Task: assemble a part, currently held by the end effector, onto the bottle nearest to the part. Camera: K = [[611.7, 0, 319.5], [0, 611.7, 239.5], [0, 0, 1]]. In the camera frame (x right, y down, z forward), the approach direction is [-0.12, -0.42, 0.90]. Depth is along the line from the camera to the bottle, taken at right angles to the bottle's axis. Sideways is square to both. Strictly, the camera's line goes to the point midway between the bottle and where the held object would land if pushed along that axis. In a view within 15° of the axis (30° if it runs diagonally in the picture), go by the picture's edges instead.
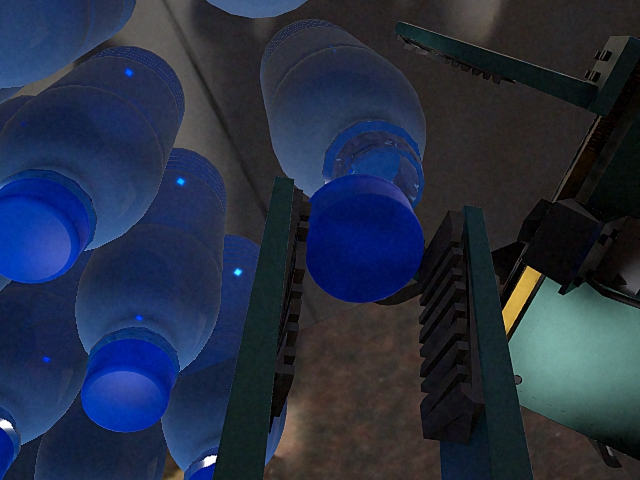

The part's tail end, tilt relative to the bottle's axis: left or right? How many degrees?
left, 1°
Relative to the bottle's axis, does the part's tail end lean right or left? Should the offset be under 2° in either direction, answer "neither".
neither
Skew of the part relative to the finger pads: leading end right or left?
left
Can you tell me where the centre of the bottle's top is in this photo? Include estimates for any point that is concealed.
(383, 187)
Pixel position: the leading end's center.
(356, 228)
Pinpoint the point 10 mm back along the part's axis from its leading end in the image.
(363, 246)
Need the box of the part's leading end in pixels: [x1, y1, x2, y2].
[298, 174, 413, 279]
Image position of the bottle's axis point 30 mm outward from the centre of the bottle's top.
(410, 228)
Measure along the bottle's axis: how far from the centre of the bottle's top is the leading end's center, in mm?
25 mm
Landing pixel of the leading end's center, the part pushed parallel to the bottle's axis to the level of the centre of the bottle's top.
(341, 193)
